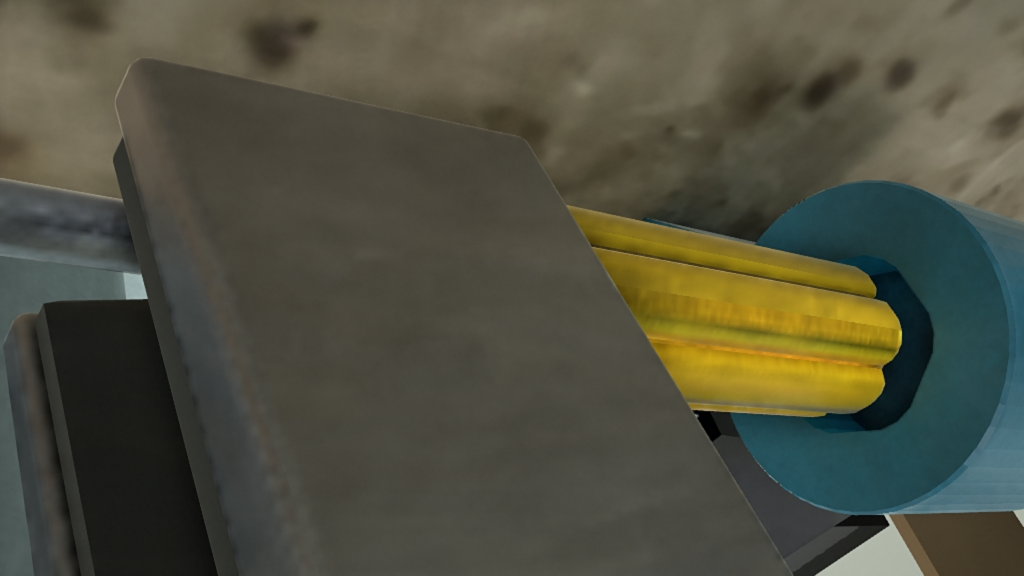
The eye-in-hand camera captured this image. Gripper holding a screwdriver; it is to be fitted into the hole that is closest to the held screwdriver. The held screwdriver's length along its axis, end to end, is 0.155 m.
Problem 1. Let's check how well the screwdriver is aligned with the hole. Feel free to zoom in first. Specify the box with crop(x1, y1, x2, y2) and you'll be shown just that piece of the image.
crop(600, 160, 1010, 570)
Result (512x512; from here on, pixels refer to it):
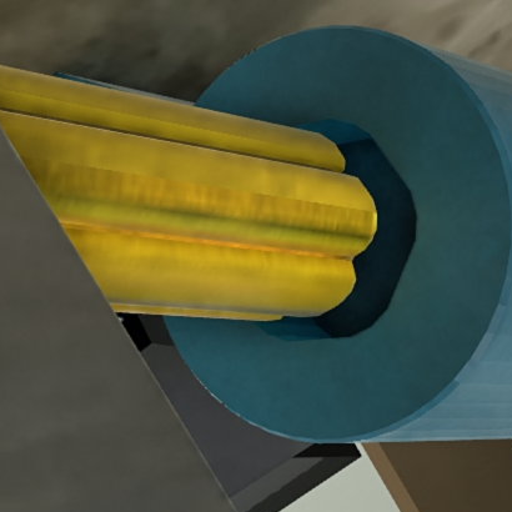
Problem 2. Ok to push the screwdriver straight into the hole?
Yes. It's lined up and straight, so slide it straight in.
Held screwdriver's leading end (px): x=301, y=228
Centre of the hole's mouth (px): x=308, y=230
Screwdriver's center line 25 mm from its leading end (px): x=109, y=201
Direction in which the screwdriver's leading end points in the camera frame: [0.78, 0.11, 0.61]
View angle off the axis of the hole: 34 degrees
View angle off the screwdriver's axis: 35 degrees
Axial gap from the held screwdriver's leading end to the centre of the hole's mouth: 0.9 mm
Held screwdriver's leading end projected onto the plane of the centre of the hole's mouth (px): x=308, y=229
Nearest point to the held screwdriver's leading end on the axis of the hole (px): x=302, y=229
